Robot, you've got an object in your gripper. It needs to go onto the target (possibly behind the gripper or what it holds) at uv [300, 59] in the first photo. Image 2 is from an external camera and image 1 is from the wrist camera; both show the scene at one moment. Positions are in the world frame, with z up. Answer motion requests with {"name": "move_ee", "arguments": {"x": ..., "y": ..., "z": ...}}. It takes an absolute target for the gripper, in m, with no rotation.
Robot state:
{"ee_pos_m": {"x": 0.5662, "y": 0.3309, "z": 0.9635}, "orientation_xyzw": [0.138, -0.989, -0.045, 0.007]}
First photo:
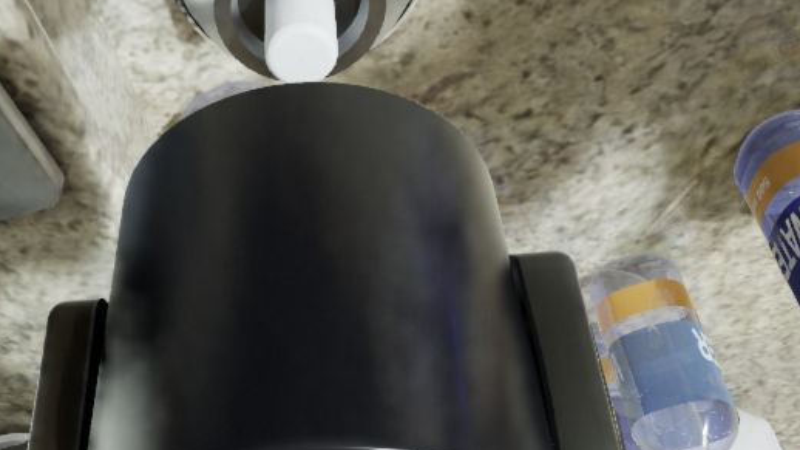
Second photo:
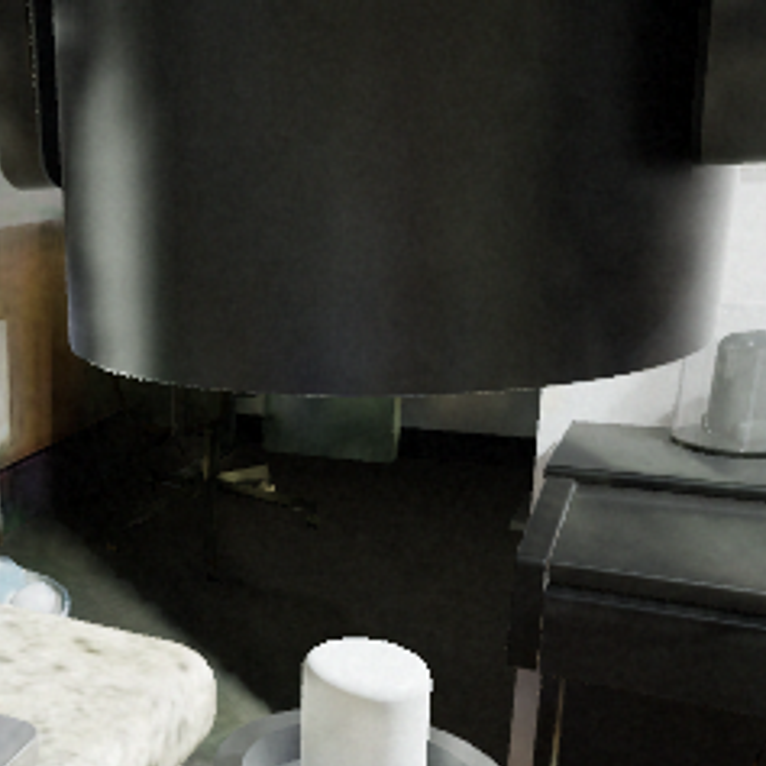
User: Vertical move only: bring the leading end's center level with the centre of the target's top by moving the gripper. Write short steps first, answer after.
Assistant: Now at {"x": 0.5662, "y": 0.3309, "z": 0.9635}
Move by {"x": 0.0000, "y": 0.0000, "z": -0.0344}
x: 0.5662 + 0.0000 = 0.5662
y: 0.3309 + 0.0000 = 0.3309
z: 0.9635 - 0.0344 = 0.9291
So: {"name": "move_ee", "arguments": {"x": 0.5662, "y": 0.3309, "z": 0.9291}}
